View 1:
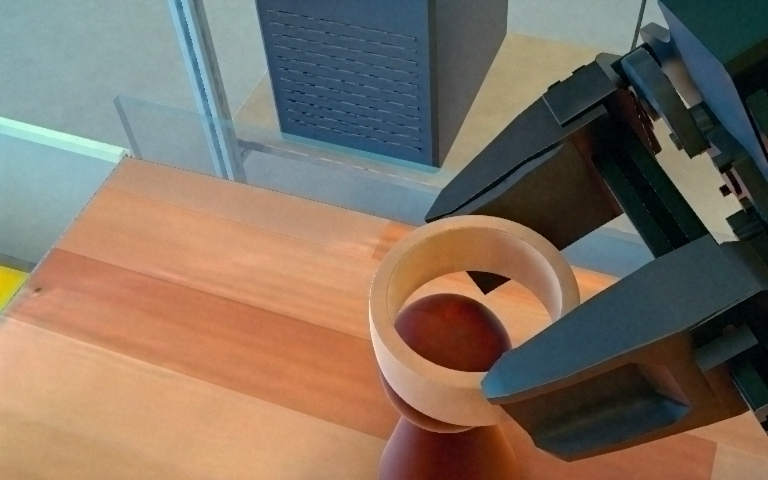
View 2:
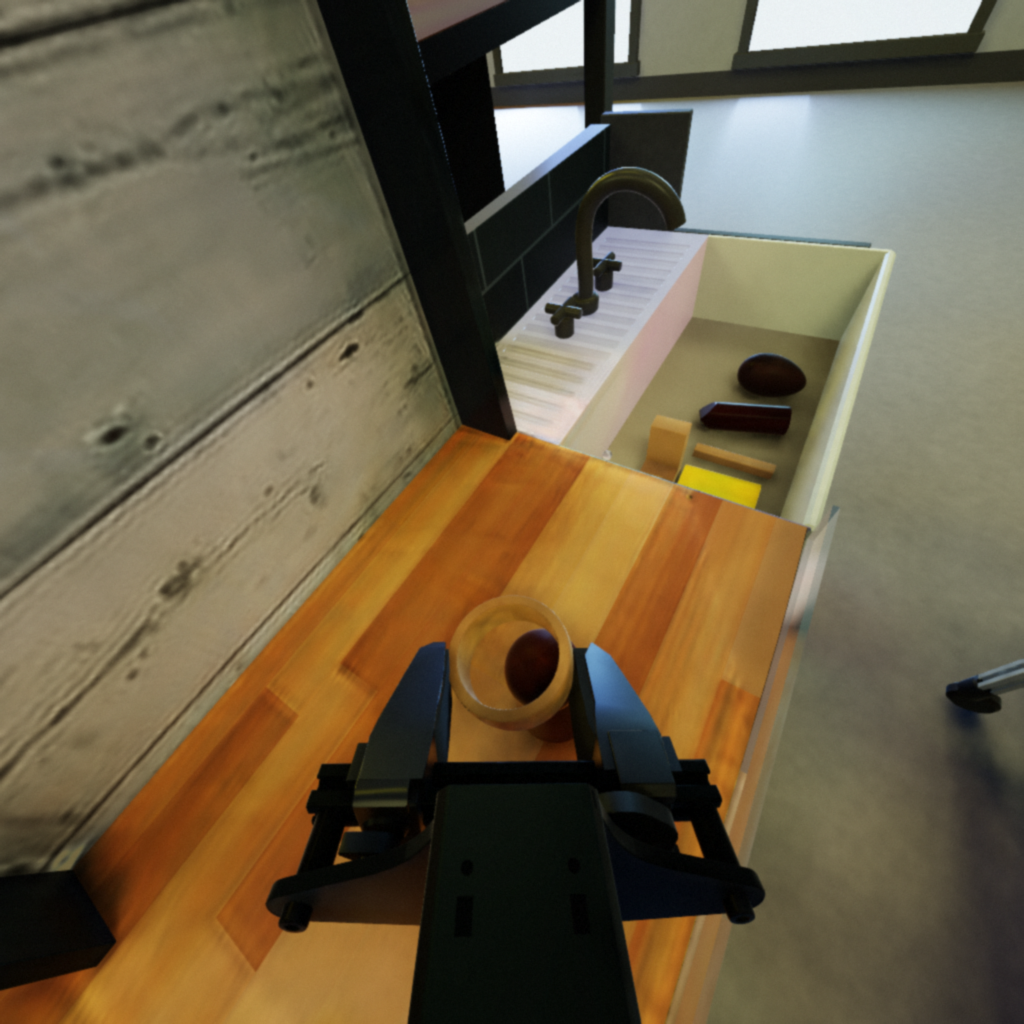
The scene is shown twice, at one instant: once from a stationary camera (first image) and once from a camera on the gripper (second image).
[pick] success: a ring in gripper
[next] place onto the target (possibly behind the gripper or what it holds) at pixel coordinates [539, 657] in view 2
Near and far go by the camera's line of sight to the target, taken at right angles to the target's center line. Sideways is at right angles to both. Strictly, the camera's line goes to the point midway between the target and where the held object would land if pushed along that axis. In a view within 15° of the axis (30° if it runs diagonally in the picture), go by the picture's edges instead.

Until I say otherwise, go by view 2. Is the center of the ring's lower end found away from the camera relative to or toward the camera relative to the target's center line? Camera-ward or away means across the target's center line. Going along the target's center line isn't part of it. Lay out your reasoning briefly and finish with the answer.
View 2: lower end at x=516, y=666, target at x=539, y=657
View 1: lower end at x=473, y=337, target at x=445, y=320
Let g be the gap along the axis, d the offset away from view 2's camera, and s the offset to the right in view 2
s ≈ -8.9 mm
In view 2 it looks -0.5 mm out along the axis: 0.3 g + 0.95 d + 0.09 s = -0.5
In view 1 it looks -3.5 mm out along the axis: 0.58 g - 0.46 d + 0.67 s = -3.5
Solving: g = 3.6 mm, d = -0.8 mm
Answer: Toward
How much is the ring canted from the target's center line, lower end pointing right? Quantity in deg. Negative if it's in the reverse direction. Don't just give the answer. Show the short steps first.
Lower end at x=516, y=666
10 mm back along its center line: x=510, y=658
If it were straight, that would be at x=511, y=658
The difference has a component of 1.2 px left
At about 3.03 px/mm, that's 1.2 / 3.03 = 0.4 mm
Its top leans asin(0.4 / 10) = 2° that way, so its lower end points right
Answer: 2
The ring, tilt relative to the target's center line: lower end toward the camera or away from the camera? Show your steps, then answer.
If it were straight, the ring would be seen about 17° from end-on
It's seen about 19° from end-on
Its top leans 19 - 17 = 2° away from the camera, so its lower end points toward the camera
Answer: Toward
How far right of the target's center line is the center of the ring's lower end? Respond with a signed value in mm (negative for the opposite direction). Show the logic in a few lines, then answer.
Lower end at x=516, y=666, target at x=539, y=657
Gap along the axis ≈ 3.6 mm
Pushed straight on, it lands at x=517, y=669
Its miss has a component of 24.7 px left
Scale that way ≈ 2.79 px/mm
Offset = 24.7 / 2.79 = 8.9 mm
Answer: -8.9
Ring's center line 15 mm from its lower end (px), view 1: x=473, y=296
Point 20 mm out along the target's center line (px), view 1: x=444, y=261
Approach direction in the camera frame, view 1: [0.06, 0.65, 0.76]
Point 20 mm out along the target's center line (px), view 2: x=532, y=638
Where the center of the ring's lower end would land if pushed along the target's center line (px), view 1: x=472, y=346
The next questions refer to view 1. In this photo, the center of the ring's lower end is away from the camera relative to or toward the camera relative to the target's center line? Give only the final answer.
Toward
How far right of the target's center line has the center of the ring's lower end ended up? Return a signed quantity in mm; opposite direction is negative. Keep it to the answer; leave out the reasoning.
5.8
